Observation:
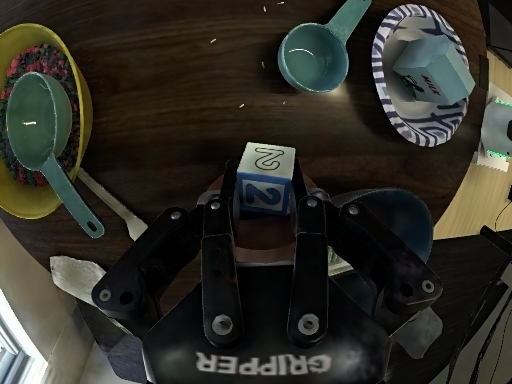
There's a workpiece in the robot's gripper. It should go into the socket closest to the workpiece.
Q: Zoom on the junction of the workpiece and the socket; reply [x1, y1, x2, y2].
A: [210, 130, 330, 250]
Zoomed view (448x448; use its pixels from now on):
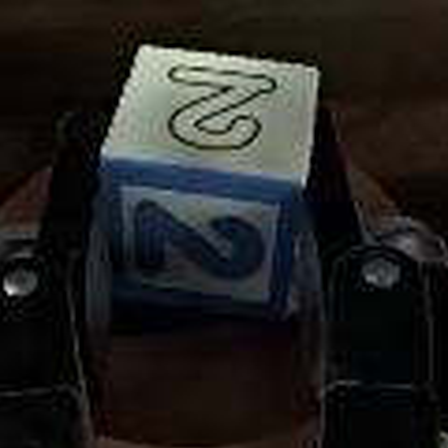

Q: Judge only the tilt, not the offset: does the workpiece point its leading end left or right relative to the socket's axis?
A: Left

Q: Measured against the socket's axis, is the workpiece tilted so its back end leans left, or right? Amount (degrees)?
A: 4.0 degrees right

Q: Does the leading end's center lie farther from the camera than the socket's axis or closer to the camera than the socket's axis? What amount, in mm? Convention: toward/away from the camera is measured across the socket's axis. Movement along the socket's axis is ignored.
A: 0 mm

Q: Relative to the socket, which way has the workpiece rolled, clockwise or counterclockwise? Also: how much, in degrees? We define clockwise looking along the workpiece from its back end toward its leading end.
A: 19.0 degrees clockwise

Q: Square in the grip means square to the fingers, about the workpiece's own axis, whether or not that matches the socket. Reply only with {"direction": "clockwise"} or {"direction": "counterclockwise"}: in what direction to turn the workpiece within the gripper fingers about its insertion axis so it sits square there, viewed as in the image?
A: {"direction": "counterclockwise"}
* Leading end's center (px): (208, 244)
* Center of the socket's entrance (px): (193, 256)
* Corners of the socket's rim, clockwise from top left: (95, 208), (260, 184), (303, 310), (113, 339)
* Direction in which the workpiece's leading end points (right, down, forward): [-0.01, 0.71, 0.70]
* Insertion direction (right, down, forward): [0.06, 0.73, 0.68]
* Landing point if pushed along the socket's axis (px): (208, 255)
